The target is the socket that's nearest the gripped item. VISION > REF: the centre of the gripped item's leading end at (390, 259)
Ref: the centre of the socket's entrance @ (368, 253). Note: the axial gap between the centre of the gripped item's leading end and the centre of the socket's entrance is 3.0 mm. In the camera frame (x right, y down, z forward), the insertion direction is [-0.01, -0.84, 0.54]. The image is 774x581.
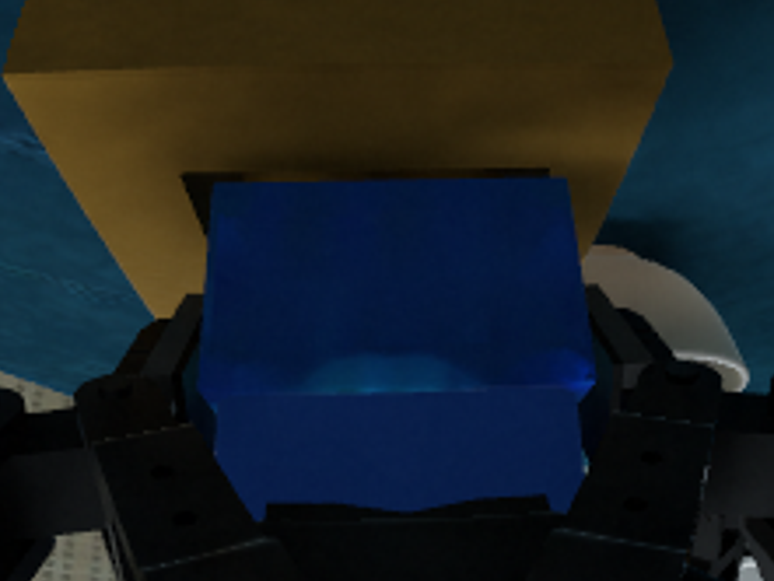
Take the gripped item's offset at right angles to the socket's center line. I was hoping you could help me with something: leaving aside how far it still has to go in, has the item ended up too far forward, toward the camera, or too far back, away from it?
forward
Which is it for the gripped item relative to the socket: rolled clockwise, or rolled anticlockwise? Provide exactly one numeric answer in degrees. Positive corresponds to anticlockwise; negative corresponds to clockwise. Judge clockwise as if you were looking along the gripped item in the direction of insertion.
-0.6
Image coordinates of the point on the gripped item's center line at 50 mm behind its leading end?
(396, 503)
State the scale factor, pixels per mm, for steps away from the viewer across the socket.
2.1
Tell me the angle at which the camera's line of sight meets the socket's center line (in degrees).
64.2 degrees
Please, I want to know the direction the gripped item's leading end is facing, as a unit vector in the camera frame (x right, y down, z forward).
[-0.02, -0.84, 0.54]
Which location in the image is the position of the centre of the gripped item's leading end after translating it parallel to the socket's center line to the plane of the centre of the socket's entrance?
(389, 245)
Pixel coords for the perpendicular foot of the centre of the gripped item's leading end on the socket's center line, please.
(368, 266)
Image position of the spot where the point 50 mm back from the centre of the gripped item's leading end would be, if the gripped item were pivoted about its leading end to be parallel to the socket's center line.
(393, 503)
